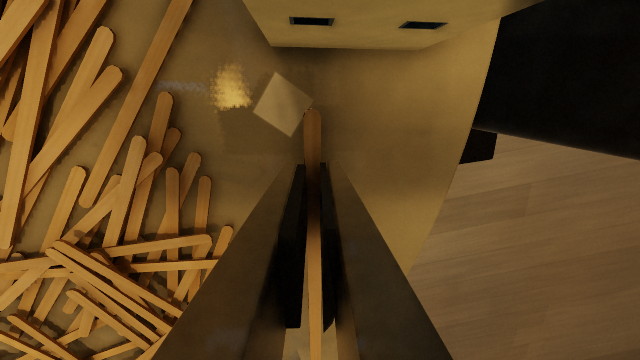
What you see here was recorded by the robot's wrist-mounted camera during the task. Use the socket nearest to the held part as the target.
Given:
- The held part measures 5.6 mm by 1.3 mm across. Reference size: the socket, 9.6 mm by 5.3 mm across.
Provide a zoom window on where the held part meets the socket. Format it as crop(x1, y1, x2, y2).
crop(170, 0, 460, 290)
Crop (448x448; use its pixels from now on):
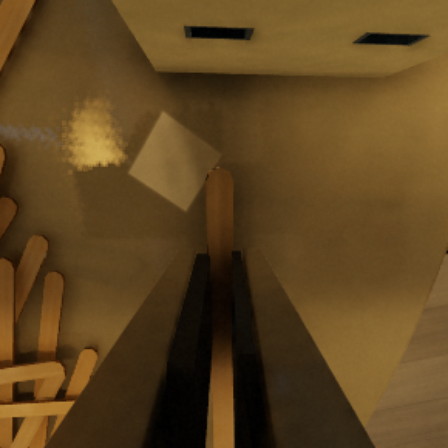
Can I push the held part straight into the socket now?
Not yet. Roll the held part 8.5 deg counterclockwise, as seen from its rear end. Then guide it straight in.
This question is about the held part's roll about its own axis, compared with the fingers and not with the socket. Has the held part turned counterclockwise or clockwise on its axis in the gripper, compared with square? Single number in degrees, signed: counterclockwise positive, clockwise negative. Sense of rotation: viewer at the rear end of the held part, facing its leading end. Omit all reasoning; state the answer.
-11.9
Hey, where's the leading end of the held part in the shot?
(218, 166)
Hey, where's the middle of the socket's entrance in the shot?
(218, 33)
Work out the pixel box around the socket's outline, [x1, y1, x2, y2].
[190, 27, 248, 38]
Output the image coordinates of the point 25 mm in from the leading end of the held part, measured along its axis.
(220, 283)
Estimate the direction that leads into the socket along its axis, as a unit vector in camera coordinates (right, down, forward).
[0.01, -0.93, -0.37]
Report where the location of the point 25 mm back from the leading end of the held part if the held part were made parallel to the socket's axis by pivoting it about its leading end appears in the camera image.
(219, 283)
